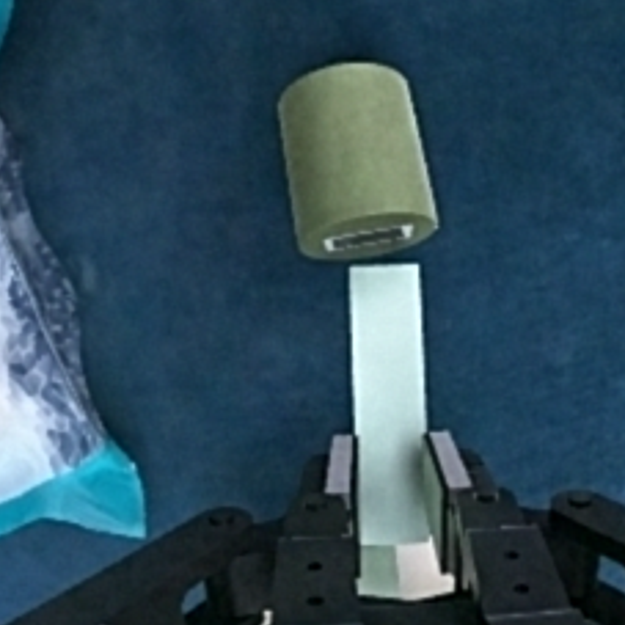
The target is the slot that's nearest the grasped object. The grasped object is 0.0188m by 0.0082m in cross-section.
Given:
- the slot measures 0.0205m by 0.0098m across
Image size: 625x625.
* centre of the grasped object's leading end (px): (383, 269)
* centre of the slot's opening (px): (368, 238)
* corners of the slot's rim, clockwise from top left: (331, 239), (405, 226), (404, 237), (333, 249)
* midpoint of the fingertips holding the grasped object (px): (393, 478)
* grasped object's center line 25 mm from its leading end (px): (387, 357)
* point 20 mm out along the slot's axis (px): (381, 307)
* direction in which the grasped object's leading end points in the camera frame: [-0.04, -0.99, 0.14]
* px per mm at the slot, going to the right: 3.6
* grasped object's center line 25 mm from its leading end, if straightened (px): (399, 356)
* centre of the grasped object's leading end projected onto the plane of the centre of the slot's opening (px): (378, 240)
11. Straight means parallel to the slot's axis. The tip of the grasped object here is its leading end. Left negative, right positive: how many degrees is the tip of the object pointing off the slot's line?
8°
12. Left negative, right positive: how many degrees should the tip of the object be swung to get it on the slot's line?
-8°
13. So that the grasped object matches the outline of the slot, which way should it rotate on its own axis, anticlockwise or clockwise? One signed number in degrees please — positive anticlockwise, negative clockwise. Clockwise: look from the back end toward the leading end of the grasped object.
2
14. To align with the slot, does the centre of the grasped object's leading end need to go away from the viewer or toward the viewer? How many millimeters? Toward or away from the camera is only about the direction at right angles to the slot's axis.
Hard to tell from this view: somewhere between 7 mm toward and 5 mm away. A closer look or another angle would help.
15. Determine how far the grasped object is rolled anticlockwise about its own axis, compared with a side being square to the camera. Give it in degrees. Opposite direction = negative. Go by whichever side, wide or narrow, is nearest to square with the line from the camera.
-3
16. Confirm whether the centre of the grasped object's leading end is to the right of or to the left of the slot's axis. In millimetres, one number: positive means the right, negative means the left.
3
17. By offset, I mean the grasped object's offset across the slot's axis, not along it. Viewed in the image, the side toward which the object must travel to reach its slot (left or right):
Left
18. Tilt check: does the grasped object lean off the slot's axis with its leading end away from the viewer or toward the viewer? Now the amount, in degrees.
0°
